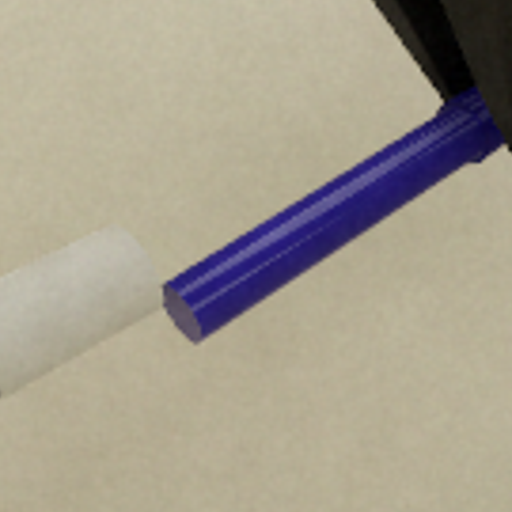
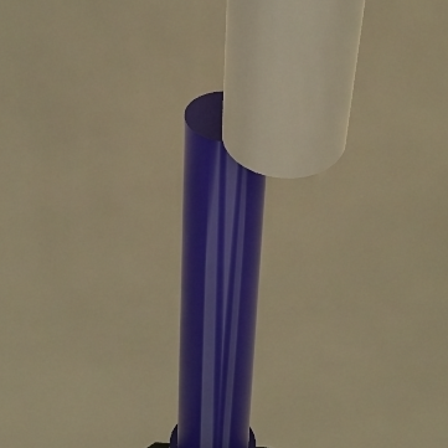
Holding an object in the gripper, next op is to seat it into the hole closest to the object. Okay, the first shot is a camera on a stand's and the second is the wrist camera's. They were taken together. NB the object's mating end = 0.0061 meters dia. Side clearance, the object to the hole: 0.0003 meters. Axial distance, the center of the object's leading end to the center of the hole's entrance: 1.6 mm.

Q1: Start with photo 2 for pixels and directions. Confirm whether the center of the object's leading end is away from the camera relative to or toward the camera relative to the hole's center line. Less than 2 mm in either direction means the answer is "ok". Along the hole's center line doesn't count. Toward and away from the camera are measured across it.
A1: Away

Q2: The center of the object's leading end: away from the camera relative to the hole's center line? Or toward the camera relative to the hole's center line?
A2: Away

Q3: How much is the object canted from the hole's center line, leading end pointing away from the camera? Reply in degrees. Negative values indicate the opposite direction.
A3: 4

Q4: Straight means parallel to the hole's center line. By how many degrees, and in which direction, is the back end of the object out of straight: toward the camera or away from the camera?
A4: 4°, toward the camera

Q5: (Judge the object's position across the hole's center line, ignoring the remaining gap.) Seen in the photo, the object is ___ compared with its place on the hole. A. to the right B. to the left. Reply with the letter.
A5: B

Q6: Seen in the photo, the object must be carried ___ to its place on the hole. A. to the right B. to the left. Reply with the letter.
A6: A
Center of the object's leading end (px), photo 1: (180, 314)
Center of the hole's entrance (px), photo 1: (133, 268)
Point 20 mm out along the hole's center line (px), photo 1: (316, 171)
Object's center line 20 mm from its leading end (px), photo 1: (353, 203)
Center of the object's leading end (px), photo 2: (227, 115)
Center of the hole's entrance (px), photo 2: (283, 135)
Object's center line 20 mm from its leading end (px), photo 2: (218, 315)
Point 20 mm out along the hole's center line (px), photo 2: (267, 329)
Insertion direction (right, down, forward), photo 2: [0.03, -0.76, -0.64]
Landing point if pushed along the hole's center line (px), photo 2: (227, 98)
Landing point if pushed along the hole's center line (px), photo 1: (164, 323)
